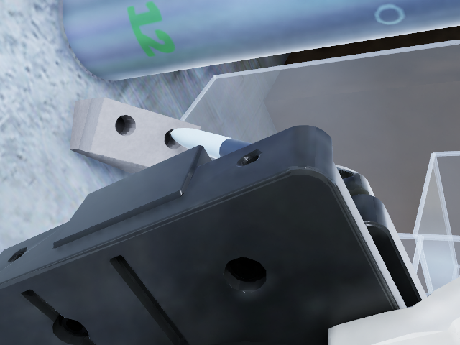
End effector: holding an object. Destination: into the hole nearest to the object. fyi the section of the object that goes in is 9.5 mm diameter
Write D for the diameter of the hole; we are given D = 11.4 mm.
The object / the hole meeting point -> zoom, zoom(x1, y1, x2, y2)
zoom(120, 90, 220, 190)
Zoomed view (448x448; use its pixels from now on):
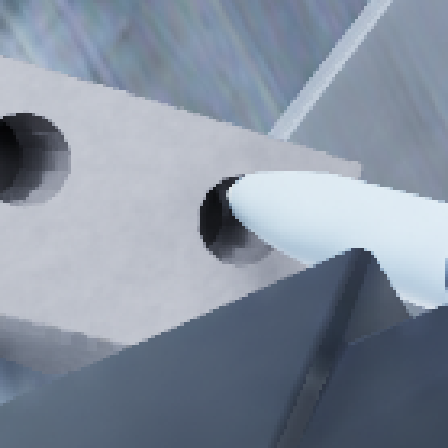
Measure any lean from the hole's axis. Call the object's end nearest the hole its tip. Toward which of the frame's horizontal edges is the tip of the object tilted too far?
Toward the top edge
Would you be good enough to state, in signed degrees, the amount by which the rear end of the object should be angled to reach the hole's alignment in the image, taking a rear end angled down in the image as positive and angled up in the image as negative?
-4°
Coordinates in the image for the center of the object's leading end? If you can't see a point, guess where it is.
(237,194)
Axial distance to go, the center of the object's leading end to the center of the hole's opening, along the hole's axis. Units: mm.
7.4 mm
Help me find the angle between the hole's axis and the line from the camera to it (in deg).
21
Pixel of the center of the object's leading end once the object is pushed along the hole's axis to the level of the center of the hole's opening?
(215,192)
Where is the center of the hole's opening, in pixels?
(241,221)
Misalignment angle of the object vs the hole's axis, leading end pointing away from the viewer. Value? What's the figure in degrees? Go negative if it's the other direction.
1
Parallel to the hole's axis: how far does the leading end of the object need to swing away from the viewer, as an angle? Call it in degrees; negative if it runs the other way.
-1
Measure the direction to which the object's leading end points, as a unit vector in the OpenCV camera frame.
[-0.43, -0.17, 0.89]
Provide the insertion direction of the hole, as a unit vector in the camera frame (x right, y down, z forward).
[-0.46, -0.10, 0.88]
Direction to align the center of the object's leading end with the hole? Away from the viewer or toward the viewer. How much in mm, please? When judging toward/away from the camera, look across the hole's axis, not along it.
3.7 mm away
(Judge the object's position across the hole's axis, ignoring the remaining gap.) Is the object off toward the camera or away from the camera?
toward the camera
